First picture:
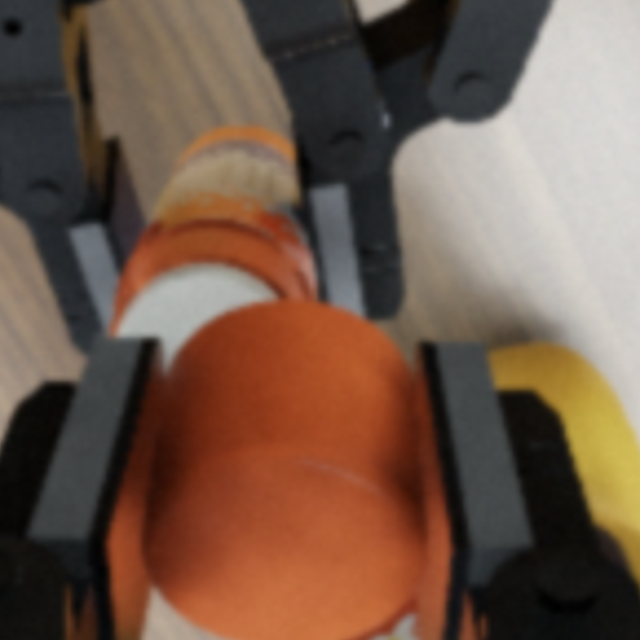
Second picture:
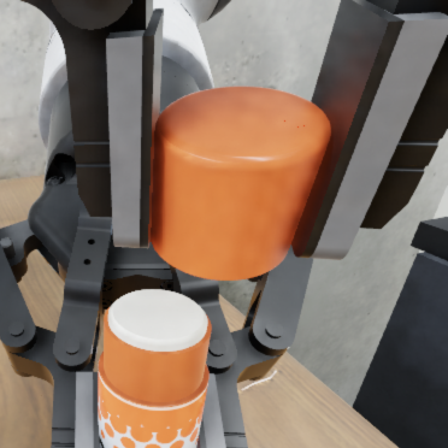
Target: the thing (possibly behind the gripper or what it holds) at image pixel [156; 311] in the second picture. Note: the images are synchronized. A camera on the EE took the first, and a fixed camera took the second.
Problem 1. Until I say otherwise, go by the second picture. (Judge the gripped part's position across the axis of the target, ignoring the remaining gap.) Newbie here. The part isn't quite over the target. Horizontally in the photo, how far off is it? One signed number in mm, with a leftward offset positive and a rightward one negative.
-10.8 mm

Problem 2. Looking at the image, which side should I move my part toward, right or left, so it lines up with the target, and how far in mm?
Left, 10.8 mm

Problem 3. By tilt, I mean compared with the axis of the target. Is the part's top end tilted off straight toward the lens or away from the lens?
Toward the lens, 17 degrees.

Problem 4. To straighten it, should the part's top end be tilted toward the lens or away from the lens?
Away from the lens, 17 degrees.
